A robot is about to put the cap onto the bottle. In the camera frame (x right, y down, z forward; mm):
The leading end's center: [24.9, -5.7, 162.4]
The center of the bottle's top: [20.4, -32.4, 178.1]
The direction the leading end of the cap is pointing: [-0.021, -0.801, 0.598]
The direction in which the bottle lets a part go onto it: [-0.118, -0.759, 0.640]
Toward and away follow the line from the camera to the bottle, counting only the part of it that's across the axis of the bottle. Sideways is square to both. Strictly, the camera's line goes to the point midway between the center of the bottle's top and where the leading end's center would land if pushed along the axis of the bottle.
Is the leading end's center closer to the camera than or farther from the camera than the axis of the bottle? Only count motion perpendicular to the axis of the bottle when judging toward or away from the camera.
Farther

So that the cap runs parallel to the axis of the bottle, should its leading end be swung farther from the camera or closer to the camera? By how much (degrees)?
2 degrees farther

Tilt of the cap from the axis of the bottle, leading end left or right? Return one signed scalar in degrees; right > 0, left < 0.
6
